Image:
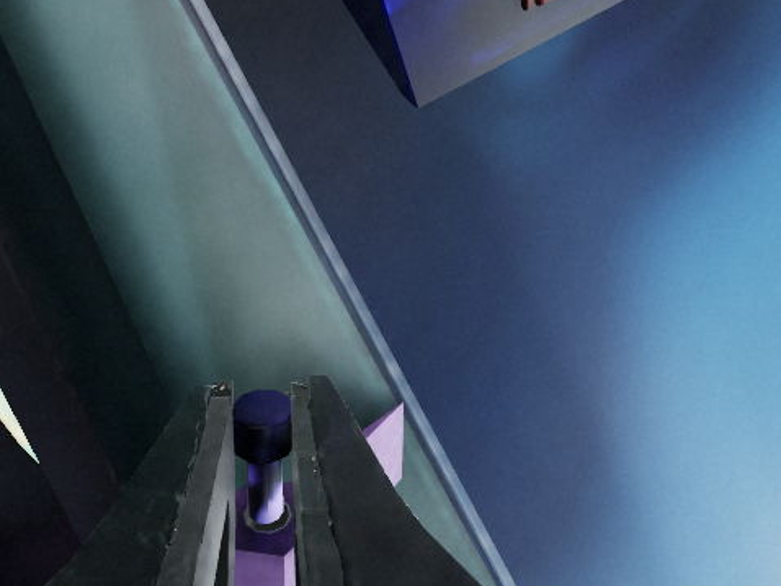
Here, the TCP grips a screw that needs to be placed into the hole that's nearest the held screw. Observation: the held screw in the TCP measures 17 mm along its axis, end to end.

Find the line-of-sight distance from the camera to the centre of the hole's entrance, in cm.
11.2 cm

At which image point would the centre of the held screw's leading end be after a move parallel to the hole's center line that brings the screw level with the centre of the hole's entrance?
[265, 524]

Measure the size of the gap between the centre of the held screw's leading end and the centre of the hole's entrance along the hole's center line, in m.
0.002 m

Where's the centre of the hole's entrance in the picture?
[267, 514]

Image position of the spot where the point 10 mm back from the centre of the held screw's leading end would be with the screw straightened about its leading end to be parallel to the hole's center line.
[264, 450]

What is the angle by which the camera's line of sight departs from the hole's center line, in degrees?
48.9°

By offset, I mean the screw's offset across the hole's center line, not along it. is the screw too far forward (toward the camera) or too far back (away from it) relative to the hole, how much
too far forward, 2 mm

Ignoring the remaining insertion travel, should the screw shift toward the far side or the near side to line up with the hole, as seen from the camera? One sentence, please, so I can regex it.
It should shift toward the far side.

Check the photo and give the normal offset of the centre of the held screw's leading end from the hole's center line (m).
0.002 m
